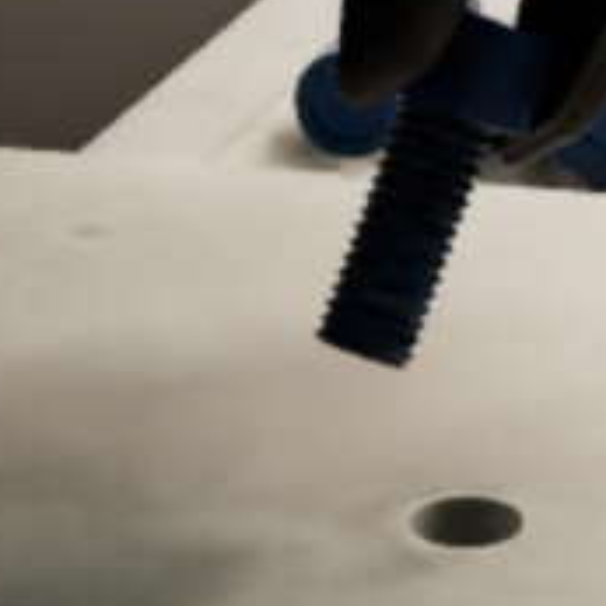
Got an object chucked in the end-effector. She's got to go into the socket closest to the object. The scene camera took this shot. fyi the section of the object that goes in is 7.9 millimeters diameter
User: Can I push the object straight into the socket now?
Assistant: Not yet. Tilt the object's upper end 20° left and 16° toward the camera, pivoting on its lower end. Move the object 8 mm right. Then push it straight in.
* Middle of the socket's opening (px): [466, 520]
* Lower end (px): [361, 352]
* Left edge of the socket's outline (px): [409, 521]
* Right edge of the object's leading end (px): [410, 369]
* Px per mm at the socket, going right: 12.6
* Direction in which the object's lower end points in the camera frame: [-0.34, 0.94, 0.00]
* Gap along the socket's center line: 14 mm
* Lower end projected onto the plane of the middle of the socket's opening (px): [362, 520]
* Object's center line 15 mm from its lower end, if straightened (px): [360, 169]
